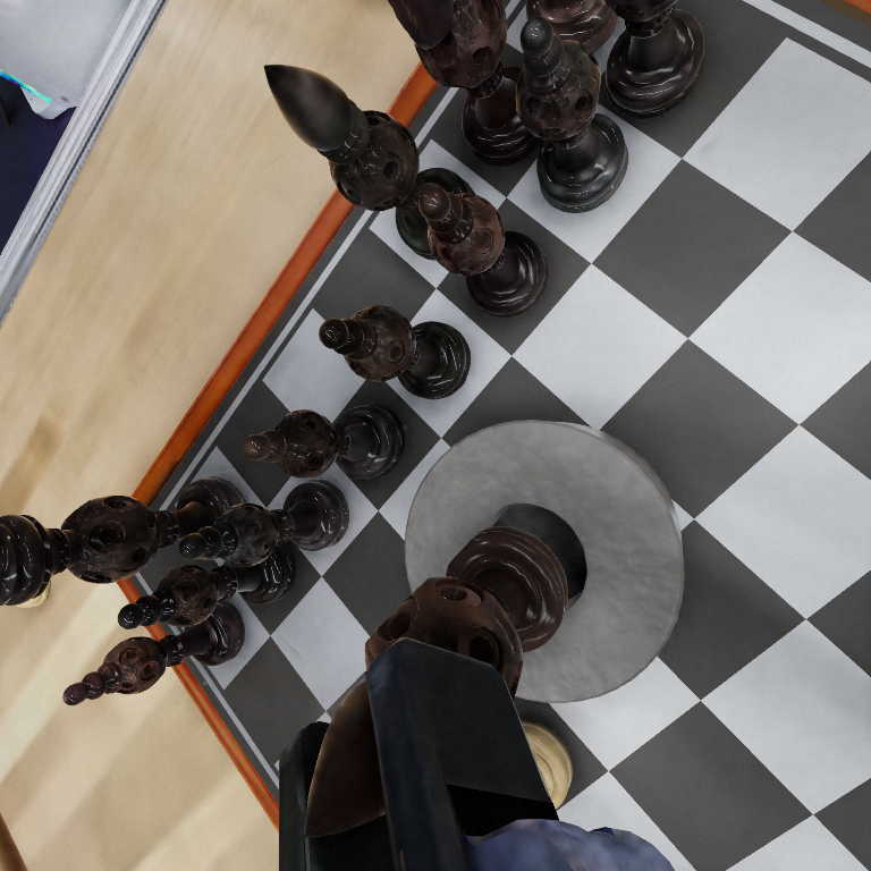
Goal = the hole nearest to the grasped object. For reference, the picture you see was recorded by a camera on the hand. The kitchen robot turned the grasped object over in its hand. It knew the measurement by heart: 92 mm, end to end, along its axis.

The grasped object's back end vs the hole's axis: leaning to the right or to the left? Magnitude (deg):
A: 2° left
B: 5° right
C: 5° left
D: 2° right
D
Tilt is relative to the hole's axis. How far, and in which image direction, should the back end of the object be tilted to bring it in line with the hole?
2° to the left
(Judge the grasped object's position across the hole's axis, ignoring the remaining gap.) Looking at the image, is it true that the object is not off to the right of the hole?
Yes
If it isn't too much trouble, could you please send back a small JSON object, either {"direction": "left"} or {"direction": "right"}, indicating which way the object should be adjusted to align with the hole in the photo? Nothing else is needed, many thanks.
{"direction": "right"}
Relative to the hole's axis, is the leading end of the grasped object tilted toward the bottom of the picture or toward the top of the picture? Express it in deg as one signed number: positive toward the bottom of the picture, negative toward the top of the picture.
-2
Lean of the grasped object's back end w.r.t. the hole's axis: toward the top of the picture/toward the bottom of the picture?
down
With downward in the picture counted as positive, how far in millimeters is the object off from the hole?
+4.3 mm
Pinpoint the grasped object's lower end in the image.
(510, 583)
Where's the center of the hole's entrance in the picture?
(528, 560)
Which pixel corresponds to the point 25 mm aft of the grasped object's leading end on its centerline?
(483, 617)
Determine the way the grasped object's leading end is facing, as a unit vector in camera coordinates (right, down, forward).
[0.37, -0.04, 0.93]
